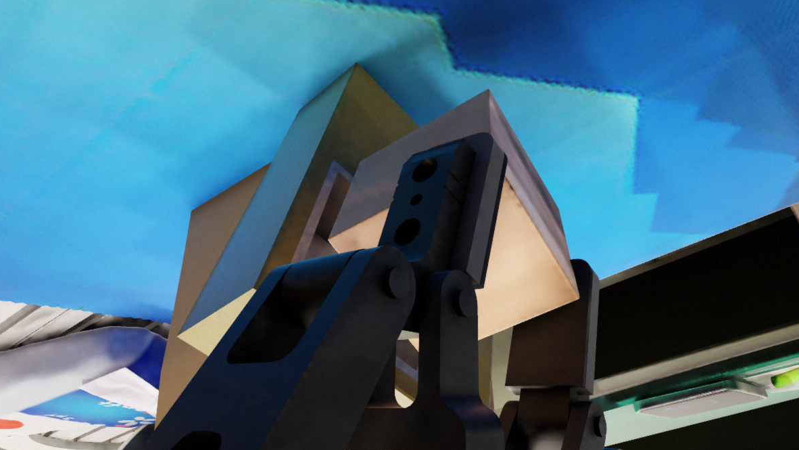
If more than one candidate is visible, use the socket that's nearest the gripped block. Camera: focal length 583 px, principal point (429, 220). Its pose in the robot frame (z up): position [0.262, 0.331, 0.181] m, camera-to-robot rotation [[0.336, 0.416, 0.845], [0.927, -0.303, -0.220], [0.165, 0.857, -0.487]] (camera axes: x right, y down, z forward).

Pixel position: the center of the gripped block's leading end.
(390, 255)
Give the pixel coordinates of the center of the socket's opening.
(376, 267)
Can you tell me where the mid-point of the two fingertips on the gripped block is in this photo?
(514, 229)
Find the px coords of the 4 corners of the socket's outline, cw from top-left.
(338, 171), (434, 257), (416, 371), (295, 280)
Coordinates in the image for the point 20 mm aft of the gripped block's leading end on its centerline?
(445, 228)
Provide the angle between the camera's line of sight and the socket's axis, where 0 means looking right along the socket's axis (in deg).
53
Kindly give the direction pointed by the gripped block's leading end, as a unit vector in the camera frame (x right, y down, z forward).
[-0.84, 0.42, 0.33]
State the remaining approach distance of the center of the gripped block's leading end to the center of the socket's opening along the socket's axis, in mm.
12.7 mm
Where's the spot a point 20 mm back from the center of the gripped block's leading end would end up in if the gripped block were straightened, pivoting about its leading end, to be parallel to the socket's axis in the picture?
(439, 228)
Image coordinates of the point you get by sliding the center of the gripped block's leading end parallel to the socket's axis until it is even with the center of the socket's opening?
(362, 271)
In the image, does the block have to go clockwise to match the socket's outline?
No.
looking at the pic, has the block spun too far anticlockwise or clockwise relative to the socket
clockwise
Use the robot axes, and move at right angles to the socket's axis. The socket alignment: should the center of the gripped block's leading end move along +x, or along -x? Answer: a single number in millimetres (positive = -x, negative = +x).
-6.0
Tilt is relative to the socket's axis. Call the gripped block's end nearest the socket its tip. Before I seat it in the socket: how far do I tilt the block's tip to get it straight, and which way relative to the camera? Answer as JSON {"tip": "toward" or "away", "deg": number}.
{"tip": "away", "deg": 12}
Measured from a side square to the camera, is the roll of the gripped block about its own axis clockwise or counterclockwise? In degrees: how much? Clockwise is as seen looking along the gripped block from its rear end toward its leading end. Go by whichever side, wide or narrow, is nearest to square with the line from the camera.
26° counterclockwise
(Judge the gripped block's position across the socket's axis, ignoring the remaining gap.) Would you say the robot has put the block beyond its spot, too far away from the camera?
No
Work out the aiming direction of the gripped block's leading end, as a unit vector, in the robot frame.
[0.17, -0.98, 0.07]
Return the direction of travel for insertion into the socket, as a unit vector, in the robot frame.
[0.36, -0.93, 0.00]
